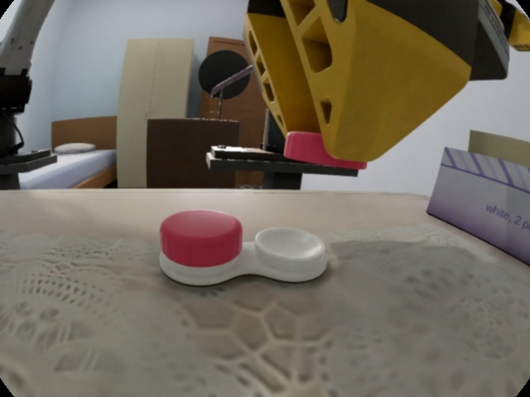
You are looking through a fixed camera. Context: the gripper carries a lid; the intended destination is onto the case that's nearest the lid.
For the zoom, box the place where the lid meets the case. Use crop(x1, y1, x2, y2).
crop(200, 110, 370, 280)
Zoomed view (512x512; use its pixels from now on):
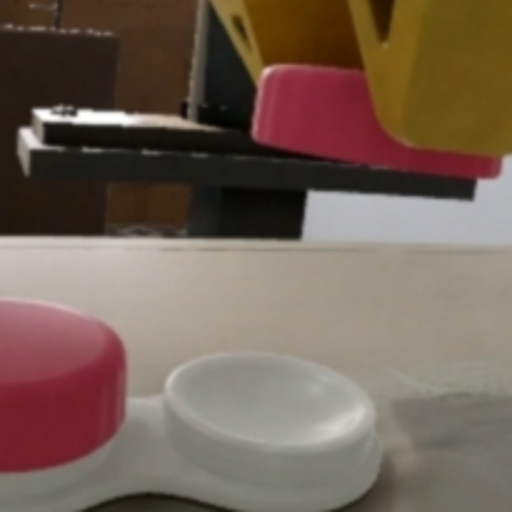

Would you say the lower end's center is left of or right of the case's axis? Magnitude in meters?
0.008 m right

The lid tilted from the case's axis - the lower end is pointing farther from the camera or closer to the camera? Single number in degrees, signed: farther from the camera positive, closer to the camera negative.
0

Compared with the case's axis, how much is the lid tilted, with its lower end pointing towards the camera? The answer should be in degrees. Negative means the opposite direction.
0

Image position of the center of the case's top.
[271, 393]

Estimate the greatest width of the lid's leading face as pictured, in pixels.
252

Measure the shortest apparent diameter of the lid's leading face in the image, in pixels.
20

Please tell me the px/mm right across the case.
8.1

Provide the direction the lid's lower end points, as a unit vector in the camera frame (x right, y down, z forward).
[-0.10, 0.96, 0.27]

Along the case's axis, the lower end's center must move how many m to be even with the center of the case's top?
0.030 m

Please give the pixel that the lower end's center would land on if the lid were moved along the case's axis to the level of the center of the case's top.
[335, 396]
